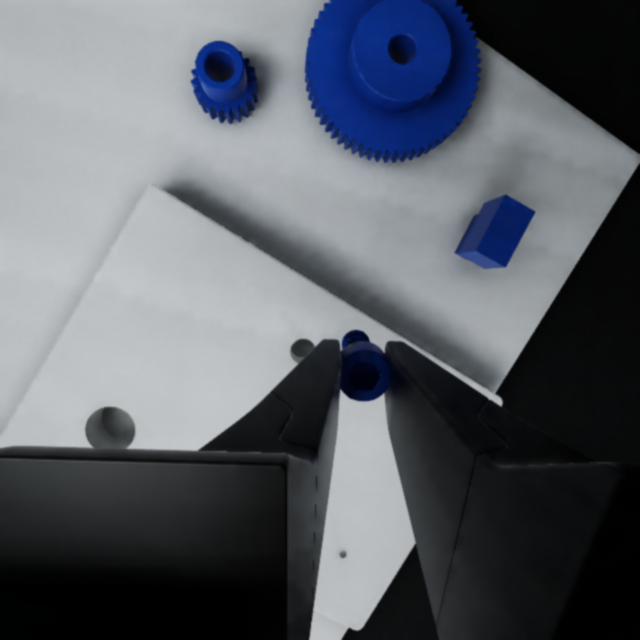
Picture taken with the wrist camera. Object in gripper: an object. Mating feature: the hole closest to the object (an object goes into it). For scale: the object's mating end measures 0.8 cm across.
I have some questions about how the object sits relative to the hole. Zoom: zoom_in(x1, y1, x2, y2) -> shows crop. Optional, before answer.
zoom_in(260, 270, 420, 430)
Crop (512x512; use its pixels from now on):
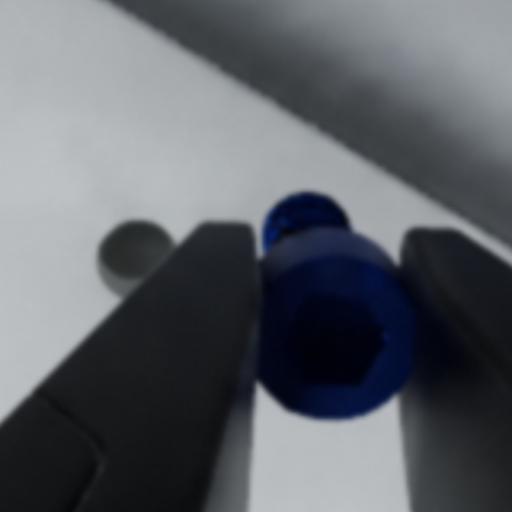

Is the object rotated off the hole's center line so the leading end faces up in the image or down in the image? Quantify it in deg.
8° up

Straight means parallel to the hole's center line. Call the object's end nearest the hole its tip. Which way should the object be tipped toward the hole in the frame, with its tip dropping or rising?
dropping

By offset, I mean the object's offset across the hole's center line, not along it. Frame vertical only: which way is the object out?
Toward the top

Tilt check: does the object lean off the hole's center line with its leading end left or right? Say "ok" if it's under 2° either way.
Right
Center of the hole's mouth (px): (138, 260)
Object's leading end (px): (305, 233)
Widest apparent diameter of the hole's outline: 81 px
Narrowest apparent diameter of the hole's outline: 79 px
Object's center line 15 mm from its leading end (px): (319, 283)
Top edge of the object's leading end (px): (306, 189)
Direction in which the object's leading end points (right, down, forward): [0.01, -0.22, 0.98]
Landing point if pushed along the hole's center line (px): (260, 195)
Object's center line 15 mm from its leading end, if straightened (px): (335, 258)
